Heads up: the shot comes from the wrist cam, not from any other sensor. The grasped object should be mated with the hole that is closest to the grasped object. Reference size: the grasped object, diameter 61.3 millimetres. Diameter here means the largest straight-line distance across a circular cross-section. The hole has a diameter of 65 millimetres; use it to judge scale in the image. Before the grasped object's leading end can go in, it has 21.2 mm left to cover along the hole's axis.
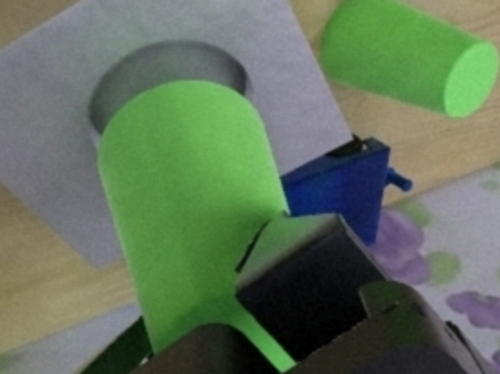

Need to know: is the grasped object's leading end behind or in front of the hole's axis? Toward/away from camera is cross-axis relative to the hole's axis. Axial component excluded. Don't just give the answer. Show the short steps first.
Leading end at [183, 155], hole at [172, 114]
Gap along the axis ≈ 21.2 mm
Pushed straight in, it lands at [173, 120]
Its miss has a component of 5.9 px away from the viewer
Scale that way ≈ 2.06 px/mm
Offset = 5.9 / 2.06 = 2.9 mm
Answer: Behind

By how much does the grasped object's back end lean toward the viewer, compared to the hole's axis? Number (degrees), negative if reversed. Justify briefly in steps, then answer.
Leading end at [183, 155]
50 mm back along its center line: [212, 251]
If it were straight, that would be at [212, 260]
The difference has a component of 8.3 px toward the viewer
At about 2.17 px/mm, that's 8.3 / 2.17 = 3.8 mm
Its back end leans asin(3.8 / 50) = 4° that way, so its leading end points away from the viewer
Answer: 4

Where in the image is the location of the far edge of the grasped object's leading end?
[200, 216]

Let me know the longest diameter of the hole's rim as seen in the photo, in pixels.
170 px

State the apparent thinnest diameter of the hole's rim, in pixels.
135 px

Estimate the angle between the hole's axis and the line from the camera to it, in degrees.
37 degrees

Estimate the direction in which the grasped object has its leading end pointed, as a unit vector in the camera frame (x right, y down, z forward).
[-0.17, -0.56, 0.81]
